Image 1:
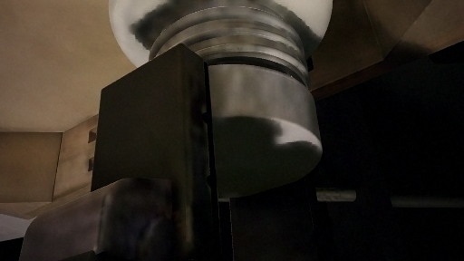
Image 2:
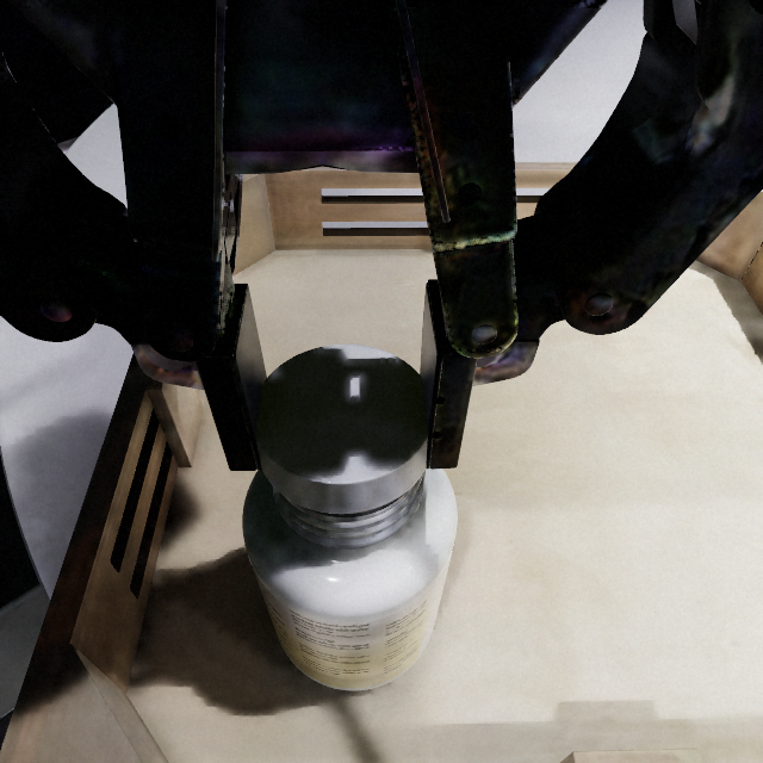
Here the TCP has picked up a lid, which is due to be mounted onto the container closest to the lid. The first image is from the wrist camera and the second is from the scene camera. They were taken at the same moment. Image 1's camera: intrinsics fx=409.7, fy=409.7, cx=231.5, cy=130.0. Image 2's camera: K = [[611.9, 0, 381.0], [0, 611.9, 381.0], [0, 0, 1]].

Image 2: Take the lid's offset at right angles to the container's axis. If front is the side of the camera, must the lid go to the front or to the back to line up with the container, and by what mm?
To the front, 2.2 mm.
